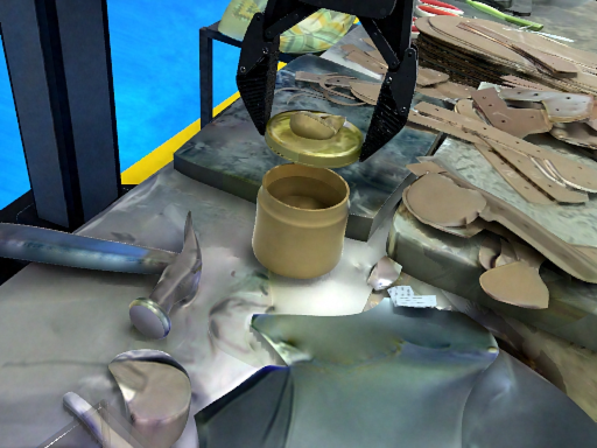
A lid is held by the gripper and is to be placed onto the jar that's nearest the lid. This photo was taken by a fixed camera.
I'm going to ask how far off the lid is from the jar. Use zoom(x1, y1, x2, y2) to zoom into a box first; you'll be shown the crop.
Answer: zoom(200, 60, 360, 220)
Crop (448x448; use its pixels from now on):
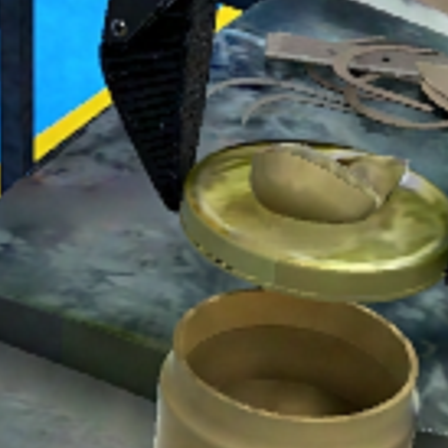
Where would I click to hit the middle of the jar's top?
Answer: (296, 349)
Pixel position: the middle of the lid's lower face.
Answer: (317, 230)
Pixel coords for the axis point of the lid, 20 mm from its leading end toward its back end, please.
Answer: (328, 171)
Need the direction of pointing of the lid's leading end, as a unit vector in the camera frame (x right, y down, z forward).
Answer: [-0.14, 0.80, 0.59]
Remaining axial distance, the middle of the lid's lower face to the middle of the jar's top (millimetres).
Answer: 44 mm
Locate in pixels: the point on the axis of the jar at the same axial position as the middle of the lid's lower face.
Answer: (315, 229)
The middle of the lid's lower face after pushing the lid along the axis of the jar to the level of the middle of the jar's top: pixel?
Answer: (298, 350)
